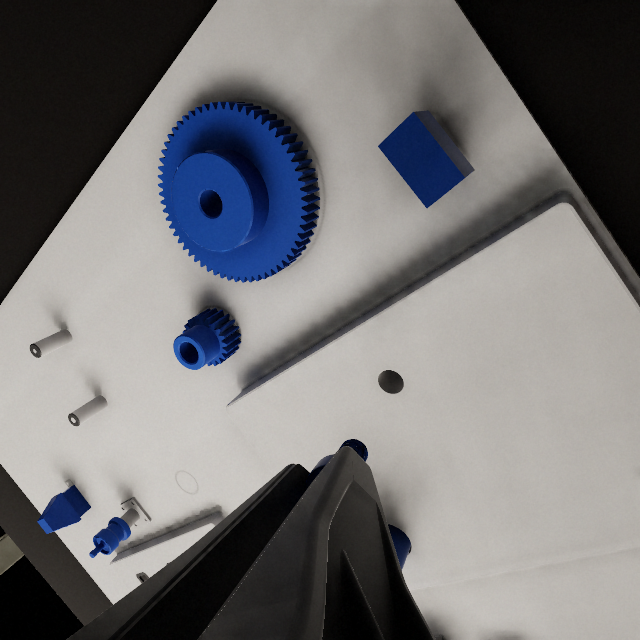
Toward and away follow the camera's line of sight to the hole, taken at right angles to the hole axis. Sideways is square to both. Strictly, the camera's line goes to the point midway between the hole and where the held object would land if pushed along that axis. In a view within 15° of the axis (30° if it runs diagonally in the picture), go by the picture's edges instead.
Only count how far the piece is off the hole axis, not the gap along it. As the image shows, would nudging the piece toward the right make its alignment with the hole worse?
Yes

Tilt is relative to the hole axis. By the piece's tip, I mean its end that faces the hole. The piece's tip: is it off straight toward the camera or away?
Away, by 22°.

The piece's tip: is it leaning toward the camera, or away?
away

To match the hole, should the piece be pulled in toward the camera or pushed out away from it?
Pulled in

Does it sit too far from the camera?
Yes.

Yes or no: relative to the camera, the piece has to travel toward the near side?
Yes
